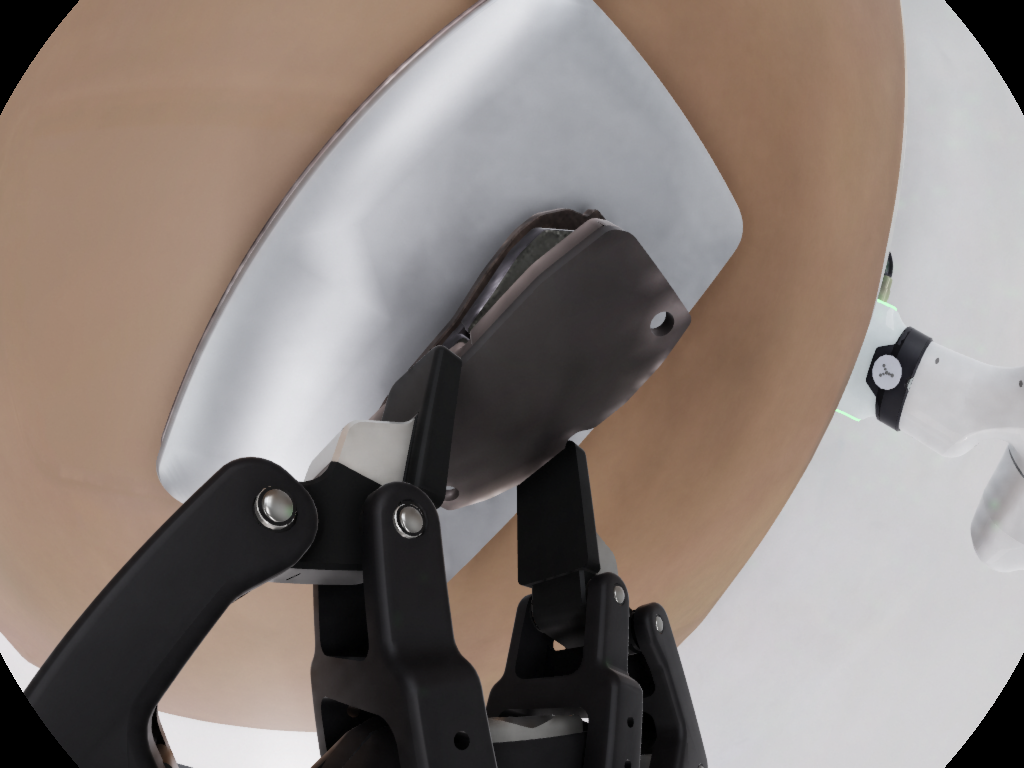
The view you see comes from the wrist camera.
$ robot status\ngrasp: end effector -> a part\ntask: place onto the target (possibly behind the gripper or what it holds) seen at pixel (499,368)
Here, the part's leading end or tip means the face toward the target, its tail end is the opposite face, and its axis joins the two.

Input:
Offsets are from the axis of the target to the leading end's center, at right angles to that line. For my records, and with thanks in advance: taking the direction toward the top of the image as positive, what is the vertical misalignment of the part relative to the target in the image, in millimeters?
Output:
+9.0 mm
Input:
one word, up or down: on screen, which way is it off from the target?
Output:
up
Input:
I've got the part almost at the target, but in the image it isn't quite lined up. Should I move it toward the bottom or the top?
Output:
bottom
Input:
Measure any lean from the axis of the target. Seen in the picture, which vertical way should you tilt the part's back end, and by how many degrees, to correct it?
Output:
Up, 8°
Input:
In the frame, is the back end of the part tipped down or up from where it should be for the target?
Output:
down
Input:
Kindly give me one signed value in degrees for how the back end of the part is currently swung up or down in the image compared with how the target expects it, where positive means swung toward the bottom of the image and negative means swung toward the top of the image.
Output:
+8°
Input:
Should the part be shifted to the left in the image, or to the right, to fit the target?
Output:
It should be shifted to the right.
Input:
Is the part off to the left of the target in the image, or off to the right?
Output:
It's off to the left.
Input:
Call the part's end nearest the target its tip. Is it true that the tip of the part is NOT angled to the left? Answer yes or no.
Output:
yes
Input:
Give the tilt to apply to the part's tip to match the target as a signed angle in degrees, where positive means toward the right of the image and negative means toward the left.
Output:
-11°
